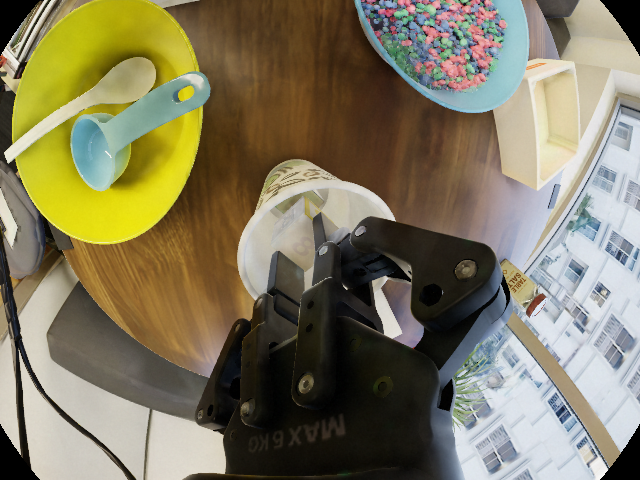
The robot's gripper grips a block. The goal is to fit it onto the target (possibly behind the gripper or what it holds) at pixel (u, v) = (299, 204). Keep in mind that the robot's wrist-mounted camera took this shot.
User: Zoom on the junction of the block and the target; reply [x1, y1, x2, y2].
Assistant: [240, 150, 360, 270]
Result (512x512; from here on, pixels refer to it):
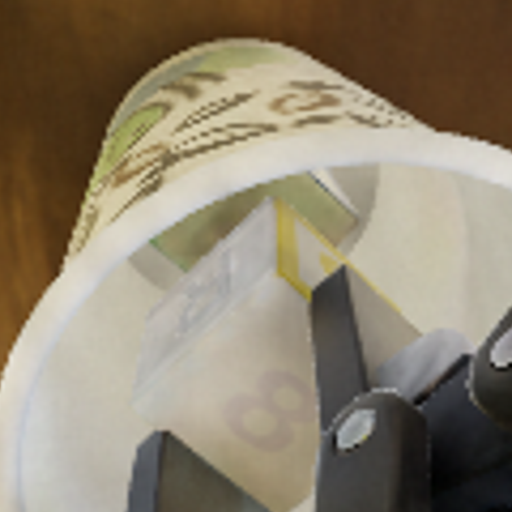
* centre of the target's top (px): [254, 231]
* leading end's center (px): [274, 310]
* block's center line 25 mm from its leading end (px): [276, 394]
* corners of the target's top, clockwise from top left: [253, 121], [365, 223], [256, 332], [140, 240]
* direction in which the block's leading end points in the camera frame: [-0.06, -0.52, 0.85]
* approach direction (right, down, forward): [-0.21, -0.50, 0.84]
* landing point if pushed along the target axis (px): [246, 232]
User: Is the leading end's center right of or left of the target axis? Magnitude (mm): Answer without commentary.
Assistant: left, 2 mm
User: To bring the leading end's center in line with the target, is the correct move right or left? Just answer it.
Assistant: right
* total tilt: 9°
